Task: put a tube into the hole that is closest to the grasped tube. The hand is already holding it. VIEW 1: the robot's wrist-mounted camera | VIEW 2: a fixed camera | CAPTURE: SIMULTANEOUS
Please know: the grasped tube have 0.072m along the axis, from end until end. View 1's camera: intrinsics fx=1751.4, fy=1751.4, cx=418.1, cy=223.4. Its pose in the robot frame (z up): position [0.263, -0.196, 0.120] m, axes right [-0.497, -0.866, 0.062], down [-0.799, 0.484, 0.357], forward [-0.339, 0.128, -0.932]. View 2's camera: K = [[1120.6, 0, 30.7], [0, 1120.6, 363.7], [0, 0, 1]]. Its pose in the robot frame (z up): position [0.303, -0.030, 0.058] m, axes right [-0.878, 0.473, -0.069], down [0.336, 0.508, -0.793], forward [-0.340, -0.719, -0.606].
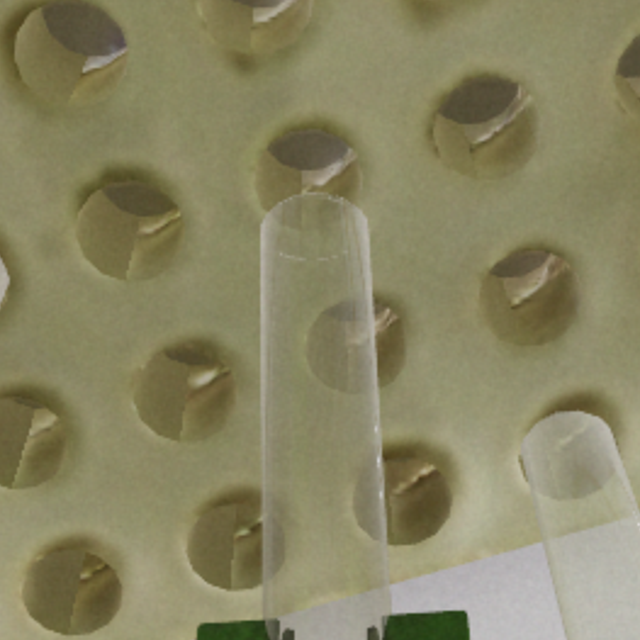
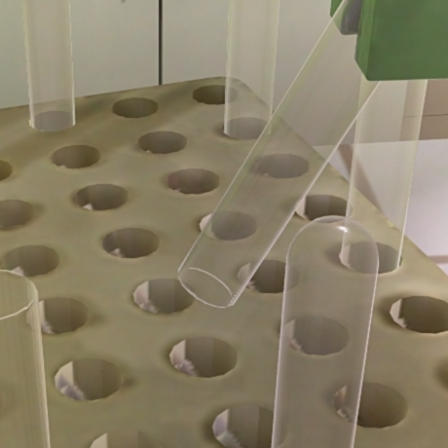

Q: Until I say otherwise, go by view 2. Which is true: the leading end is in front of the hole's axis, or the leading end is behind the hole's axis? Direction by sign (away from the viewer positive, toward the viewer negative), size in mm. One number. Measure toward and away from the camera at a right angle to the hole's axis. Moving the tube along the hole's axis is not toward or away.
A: +0.5
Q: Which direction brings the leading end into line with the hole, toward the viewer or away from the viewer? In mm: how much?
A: 0.5 mm toward
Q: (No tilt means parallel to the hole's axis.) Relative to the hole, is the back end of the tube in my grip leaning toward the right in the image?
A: Yes
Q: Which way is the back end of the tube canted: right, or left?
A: It's canted right.
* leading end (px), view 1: (314, 227)
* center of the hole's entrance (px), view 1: (308, 180)
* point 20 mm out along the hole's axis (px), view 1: (309, 246)
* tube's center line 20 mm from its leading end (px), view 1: (319, 380)
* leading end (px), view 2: (205, 287)
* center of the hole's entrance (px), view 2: (203, 356)
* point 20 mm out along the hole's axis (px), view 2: (206, 263)
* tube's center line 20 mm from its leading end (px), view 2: (265, 194)
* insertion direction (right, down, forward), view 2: [0.07, 0.79, 0.61]
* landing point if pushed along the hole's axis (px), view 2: (203, 355)
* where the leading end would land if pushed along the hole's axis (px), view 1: (313, 180)
